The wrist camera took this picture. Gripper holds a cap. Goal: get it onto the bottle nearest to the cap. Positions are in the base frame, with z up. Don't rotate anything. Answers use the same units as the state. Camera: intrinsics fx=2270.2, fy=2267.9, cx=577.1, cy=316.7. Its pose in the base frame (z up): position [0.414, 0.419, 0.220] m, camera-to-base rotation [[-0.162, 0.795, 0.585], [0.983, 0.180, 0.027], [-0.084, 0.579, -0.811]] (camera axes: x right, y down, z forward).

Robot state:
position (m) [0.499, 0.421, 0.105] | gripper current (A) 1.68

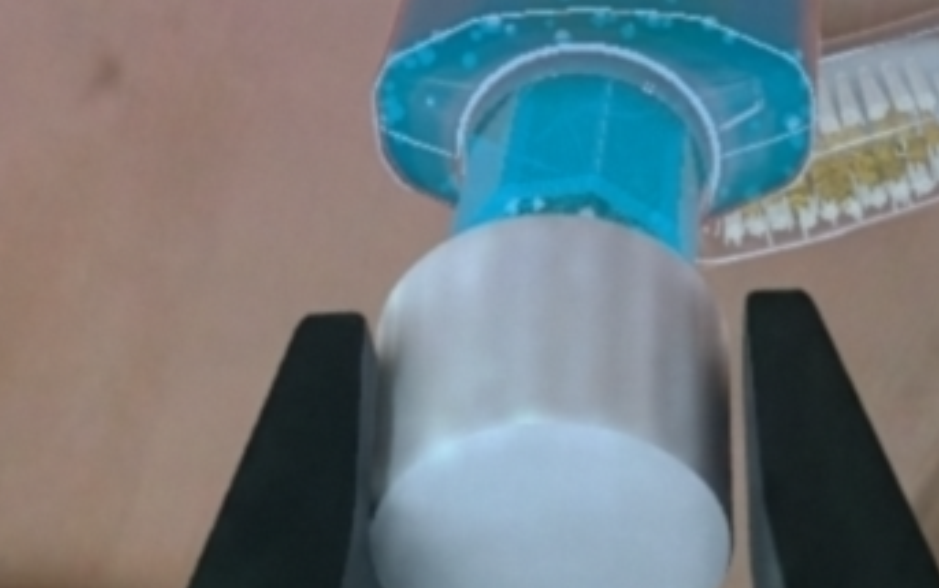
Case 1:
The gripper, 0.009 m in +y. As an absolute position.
[0.499, 0.430, 0.105]
